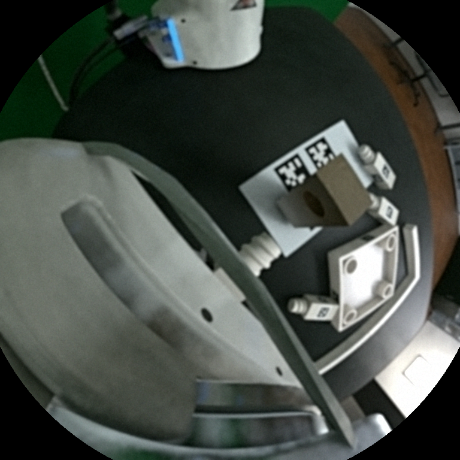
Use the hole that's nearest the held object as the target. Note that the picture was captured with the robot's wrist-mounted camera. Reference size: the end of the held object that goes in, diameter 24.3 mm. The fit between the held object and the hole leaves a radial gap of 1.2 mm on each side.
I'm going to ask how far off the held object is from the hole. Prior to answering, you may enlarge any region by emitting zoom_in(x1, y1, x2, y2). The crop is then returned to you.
zoom_in(200, 150, 400, 350)
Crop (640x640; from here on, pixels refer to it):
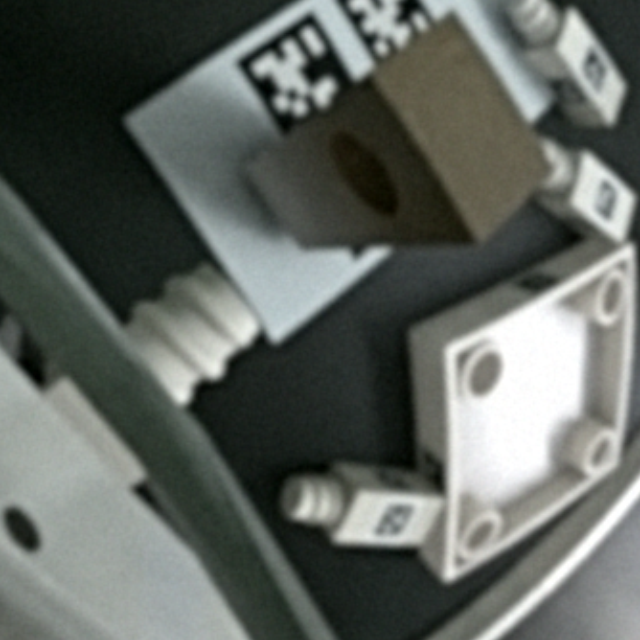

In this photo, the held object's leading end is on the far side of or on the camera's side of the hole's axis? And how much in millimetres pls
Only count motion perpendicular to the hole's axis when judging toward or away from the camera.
camera's side, 7.2 mm

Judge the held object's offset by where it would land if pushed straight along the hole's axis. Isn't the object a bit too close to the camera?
Yes

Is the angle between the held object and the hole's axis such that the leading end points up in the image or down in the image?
up
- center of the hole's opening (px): [364, 175]
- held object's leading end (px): [232, 296]
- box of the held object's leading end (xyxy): [205, 262, 259, 329]
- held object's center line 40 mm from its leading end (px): [96, 403]
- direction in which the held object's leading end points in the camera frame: [0.78, -0.62, -0.01]
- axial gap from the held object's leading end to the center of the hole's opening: 47.7 mm
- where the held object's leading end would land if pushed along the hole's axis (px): [382, 179]
